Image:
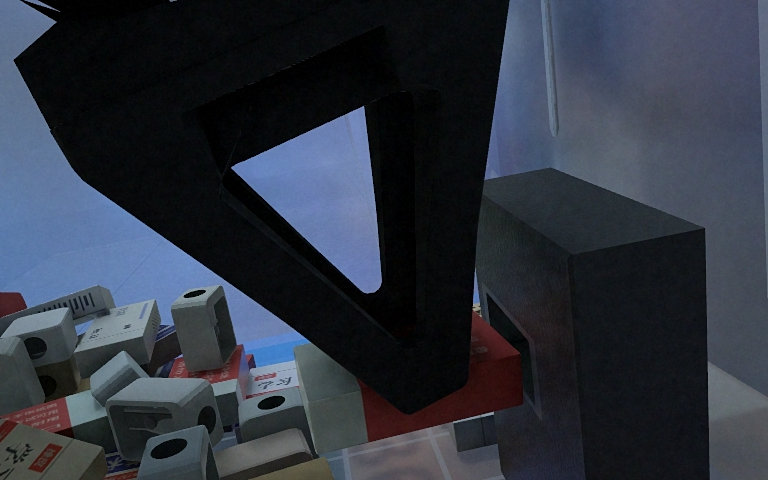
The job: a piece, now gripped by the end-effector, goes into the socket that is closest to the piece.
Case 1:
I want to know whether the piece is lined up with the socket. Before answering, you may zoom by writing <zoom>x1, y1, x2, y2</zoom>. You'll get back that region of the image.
<zoom>260, 150, 590, 480</zoom>
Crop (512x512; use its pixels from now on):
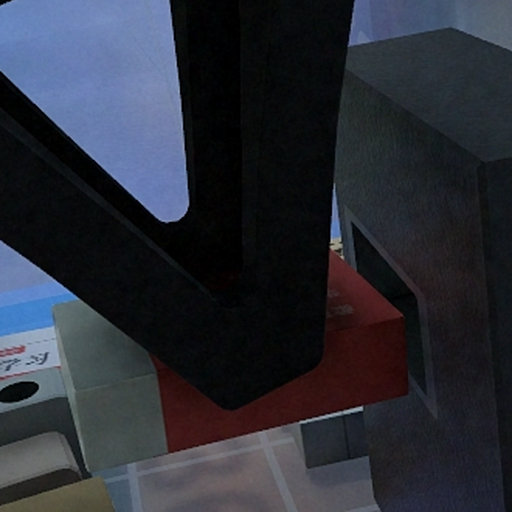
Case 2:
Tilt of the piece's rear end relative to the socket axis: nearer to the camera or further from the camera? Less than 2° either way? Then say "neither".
nearer
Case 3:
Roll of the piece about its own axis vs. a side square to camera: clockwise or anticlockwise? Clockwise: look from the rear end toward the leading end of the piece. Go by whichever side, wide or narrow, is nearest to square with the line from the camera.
clockwise
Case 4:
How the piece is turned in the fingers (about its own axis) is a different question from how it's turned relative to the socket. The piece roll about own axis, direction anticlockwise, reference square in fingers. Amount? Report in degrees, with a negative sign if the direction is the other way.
-2
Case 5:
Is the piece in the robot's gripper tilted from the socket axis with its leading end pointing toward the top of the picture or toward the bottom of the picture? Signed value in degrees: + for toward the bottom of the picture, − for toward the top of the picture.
-1
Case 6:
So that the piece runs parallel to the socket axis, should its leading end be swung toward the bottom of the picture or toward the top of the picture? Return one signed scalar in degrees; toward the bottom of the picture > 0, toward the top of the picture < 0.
1
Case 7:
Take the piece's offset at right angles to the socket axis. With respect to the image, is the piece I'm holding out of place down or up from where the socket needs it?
down
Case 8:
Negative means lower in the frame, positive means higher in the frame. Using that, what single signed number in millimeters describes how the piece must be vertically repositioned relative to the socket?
+1 mm
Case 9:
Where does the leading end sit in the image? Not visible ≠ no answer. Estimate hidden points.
[367, 314]
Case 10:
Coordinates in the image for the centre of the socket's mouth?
[385, 301]
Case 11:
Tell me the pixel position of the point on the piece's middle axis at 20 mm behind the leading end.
[235, 344]
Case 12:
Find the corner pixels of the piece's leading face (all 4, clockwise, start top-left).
[329, 244], [406, 315], [411, 396], [335, 314]
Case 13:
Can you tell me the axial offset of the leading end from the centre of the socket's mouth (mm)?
4
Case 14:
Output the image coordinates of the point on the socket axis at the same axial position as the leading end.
[362, 306]
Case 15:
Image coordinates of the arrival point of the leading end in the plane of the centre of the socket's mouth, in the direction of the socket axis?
[391, 309]
